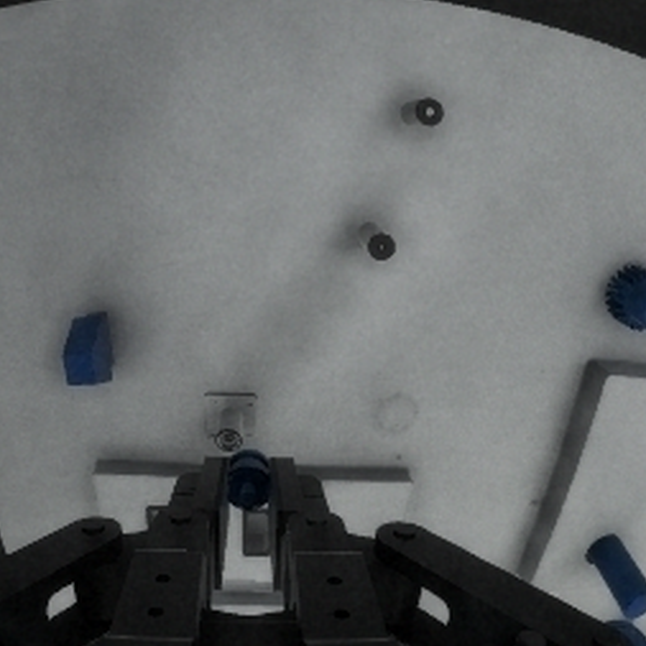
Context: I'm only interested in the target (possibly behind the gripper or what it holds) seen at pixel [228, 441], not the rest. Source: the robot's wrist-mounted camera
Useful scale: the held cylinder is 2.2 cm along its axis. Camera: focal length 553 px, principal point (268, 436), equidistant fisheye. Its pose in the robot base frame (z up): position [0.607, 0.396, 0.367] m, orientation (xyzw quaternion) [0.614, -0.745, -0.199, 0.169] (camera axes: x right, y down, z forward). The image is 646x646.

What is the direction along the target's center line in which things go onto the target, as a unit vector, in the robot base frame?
[0.00, 0.00, -1.00]
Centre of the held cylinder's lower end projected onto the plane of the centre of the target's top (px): (248, 451)

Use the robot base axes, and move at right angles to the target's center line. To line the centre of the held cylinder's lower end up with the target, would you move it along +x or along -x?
+x
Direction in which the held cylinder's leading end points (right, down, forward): [-0.03, -0.27, 0.96]
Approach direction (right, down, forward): [-0.01, -0.50, 0.86]
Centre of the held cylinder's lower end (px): (248, 471)
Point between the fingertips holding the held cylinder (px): (248, 498)

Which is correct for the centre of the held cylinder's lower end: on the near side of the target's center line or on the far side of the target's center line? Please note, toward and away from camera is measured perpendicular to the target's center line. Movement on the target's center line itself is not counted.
Far side

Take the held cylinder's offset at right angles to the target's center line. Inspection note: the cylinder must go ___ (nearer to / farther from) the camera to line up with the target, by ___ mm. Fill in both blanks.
Nearer to, 3.0 mm
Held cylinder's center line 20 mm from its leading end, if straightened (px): (246, 511)
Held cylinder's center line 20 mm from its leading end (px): (247, 495)

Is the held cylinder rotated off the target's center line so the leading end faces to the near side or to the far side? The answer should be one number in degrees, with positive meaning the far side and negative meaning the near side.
15

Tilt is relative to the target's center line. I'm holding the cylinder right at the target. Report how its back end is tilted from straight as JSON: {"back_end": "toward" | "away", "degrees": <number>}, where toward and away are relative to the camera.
{"back_end": "toward", "degrees": 15}

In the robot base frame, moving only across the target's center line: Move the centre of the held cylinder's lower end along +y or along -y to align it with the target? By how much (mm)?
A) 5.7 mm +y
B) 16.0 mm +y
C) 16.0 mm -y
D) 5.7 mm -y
A

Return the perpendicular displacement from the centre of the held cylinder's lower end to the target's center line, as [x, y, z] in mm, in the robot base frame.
[4.8, 5.7, 0.0]
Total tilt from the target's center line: 15°
